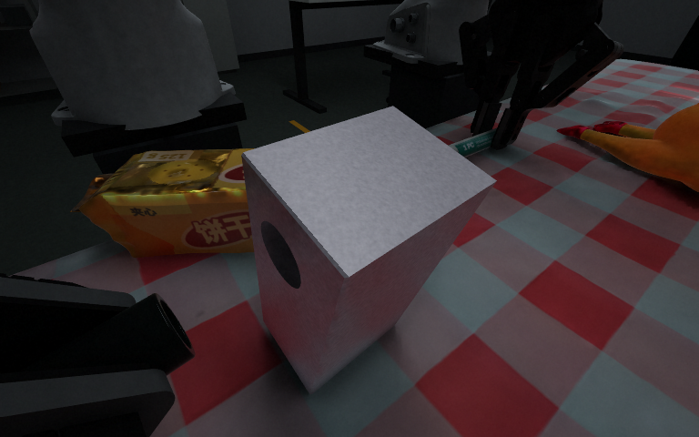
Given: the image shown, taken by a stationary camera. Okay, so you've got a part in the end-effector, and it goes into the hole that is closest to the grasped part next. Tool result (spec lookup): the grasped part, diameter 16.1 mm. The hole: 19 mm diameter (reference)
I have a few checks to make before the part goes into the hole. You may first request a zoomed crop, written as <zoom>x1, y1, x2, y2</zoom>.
<zoom>60, 87, 410, 437</zoom>
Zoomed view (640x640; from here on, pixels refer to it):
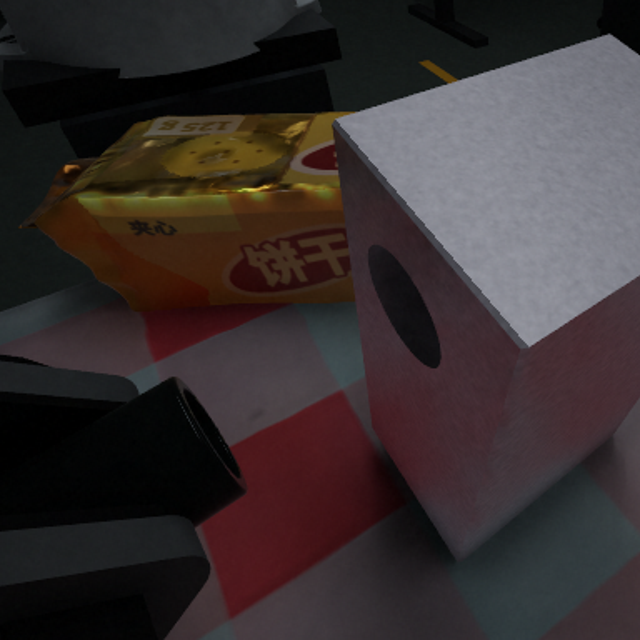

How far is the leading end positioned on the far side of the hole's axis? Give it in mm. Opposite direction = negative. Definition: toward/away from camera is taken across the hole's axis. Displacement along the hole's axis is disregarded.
+1

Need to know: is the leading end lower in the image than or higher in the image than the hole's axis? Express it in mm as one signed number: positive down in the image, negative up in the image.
+3

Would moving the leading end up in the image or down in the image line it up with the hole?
up

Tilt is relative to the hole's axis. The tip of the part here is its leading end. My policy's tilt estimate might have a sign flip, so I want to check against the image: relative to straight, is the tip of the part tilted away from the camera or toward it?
The tip is tilted toward the camera.

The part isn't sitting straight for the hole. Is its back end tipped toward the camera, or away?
Away

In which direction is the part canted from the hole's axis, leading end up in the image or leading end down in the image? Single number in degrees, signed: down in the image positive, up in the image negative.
-4
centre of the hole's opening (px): [402, 307]
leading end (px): [212, 433]
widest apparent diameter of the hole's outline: 138 px
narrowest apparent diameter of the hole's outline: 39 px
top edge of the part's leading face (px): [175, 374]
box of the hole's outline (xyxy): [367, 244, 440, 368]
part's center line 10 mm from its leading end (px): [119, 491]
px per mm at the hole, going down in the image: 7.2
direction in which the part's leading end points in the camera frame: [0.75, -0.47, 0.47]
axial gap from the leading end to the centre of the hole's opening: 26 mm
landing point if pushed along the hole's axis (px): [409, 325]
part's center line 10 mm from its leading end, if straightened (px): [115, 486]
